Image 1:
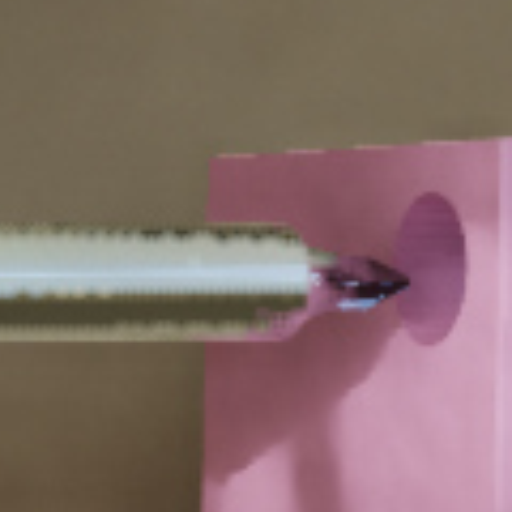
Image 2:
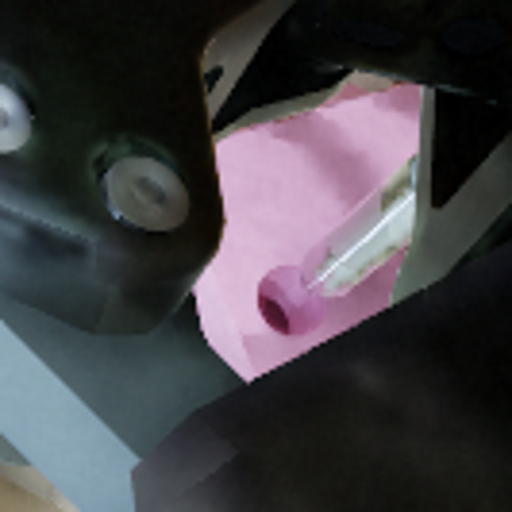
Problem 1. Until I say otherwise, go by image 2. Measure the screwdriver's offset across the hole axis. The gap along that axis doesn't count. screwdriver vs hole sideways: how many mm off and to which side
2 mm, right
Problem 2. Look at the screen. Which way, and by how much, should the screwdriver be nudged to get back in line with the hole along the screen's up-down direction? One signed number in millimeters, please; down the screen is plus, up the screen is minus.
+2 mm
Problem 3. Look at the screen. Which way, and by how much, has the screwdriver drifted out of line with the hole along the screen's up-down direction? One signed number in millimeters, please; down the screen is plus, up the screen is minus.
-2 mm
